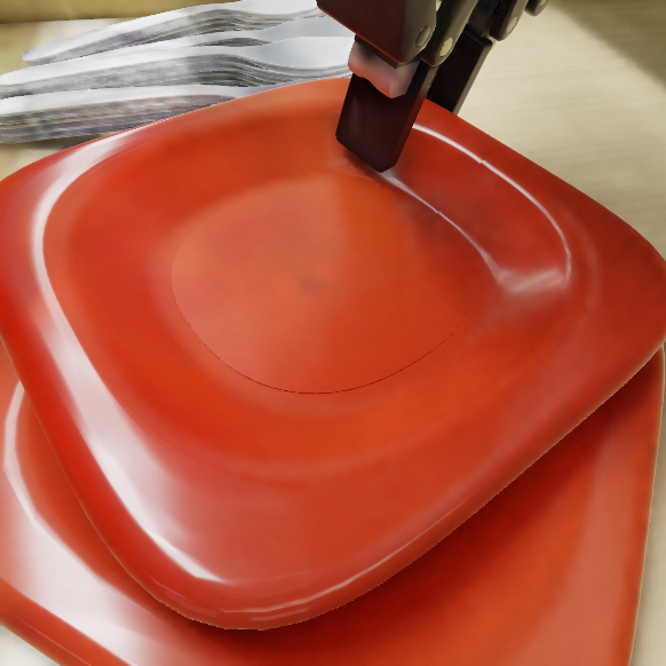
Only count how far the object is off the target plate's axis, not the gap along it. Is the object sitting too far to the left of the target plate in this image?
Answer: Yes
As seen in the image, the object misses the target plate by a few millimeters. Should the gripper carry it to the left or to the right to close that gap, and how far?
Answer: To the right, 3.3 mm
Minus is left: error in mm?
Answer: -3.3 mm
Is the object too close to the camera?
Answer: No.
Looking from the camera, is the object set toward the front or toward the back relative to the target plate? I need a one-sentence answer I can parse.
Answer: It is set toward the back.
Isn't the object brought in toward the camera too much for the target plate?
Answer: No
